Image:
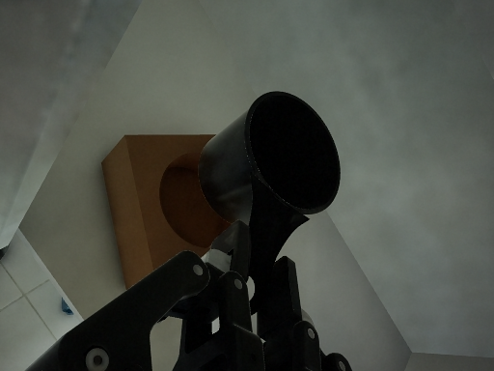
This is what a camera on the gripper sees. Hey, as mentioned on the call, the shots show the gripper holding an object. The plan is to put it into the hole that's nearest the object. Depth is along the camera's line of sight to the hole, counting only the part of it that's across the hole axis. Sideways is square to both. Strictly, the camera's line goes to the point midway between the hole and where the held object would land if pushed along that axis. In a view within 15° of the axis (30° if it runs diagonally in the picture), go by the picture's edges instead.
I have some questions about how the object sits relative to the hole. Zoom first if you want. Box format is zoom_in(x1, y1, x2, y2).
zoom_in(100, 80, 320, 300)
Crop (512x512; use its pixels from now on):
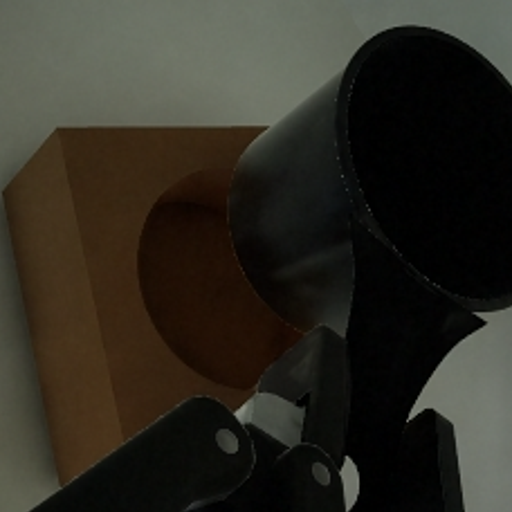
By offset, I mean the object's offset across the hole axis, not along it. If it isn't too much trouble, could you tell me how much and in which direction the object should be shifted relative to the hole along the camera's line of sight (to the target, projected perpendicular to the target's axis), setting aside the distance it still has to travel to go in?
16 mm toward the camera
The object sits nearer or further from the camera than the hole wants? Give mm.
Further, 16 mm.
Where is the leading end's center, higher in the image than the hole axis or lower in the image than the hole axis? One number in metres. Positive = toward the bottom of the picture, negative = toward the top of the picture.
-0.001
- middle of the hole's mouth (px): (245, 275)
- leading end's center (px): (322, 232)
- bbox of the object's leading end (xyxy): [225, 129, 407, 341]
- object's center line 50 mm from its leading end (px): (431, 177)
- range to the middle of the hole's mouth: 26.9 cm
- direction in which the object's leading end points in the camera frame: [-0.59, 0.28, 0.75]
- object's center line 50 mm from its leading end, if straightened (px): (431, 175)
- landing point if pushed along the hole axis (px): (279, 254)
